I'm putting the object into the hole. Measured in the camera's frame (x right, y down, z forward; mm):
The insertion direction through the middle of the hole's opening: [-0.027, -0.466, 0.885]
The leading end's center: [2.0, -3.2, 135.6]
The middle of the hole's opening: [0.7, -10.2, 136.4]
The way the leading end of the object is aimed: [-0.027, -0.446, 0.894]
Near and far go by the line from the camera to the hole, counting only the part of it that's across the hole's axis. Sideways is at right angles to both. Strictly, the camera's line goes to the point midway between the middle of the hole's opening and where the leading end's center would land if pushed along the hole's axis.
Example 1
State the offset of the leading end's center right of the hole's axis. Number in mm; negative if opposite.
1

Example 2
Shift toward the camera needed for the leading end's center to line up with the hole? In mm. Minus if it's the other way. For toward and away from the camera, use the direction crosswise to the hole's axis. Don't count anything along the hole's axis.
6

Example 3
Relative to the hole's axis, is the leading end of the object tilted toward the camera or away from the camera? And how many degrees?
away, 1.2°
